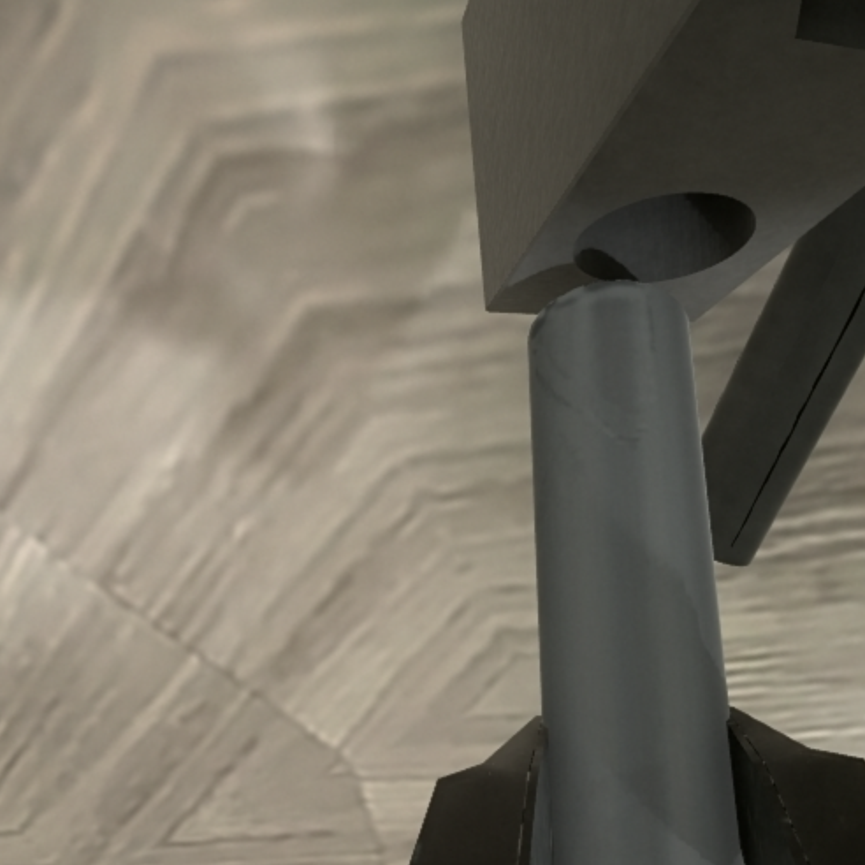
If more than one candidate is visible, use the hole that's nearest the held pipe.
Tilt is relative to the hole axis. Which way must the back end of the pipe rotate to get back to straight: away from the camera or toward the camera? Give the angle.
Away from the camera, 18°
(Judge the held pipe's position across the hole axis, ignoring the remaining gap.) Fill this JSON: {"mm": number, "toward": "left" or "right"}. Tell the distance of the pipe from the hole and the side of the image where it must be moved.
{"mm": 10.4, "toward": "right"}
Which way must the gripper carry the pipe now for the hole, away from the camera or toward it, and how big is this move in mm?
Toward the camera, 9.6 mm.
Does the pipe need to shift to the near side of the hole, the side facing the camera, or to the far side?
near
